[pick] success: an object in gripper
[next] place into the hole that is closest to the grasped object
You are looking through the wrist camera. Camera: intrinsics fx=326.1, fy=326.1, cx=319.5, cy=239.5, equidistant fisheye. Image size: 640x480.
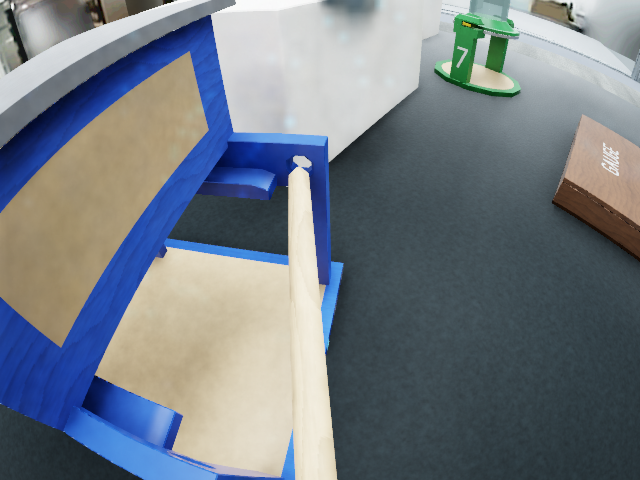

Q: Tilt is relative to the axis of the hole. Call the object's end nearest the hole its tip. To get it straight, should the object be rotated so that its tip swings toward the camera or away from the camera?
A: Toward the camera
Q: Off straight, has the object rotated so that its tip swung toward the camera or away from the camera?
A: Away from the camera
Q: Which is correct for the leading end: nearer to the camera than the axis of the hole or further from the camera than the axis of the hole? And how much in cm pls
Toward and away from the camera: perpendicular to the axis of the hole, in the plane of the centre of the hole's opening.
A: 0.03 cm further
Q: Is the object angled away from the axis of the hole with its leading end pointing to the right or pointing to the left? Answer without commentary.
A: left
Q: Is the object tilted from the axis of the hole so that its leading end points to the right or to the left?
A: left
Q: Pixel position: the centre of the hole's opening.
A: (299, 166)
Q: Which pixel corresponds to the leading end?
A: (298, 170)
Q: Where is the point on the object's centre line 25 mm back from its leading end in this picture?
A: (300, 206)
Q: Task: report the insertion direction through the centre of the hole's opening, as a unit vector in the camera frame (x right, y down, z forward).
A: [0.19, -0.74, 0.64]
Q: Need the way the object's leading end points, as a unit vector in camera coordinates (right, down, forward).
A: [-0.07, -0.68, 0.73]
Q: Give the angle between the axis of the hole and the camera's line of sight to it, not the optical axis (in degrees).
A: 39
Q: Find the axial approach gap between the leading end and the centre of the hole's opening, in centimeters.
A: 0.20
